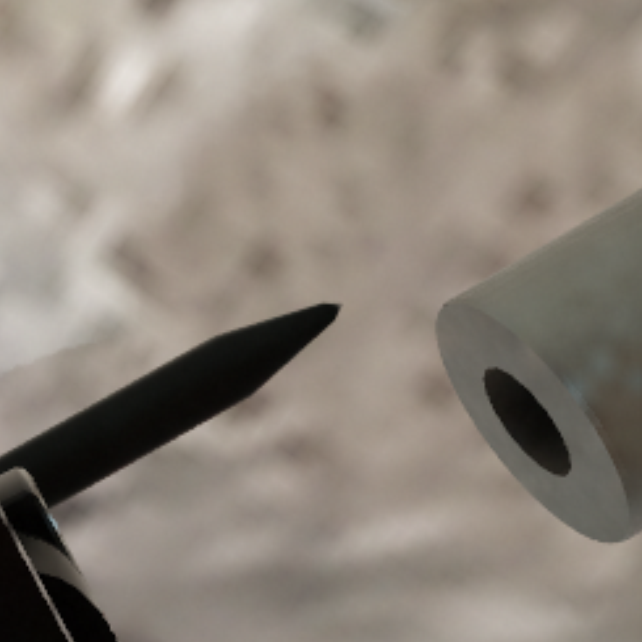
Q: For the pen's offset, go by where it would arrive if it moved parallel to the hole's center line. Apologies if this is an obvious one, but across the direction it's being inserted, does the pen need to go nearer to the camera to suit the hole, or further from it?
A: nearer
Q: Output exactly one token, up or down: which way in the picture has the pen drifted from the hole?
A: up
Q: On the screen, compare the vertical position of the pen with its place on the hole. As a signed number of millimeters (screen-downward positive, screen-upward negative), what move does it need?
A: +19 mm
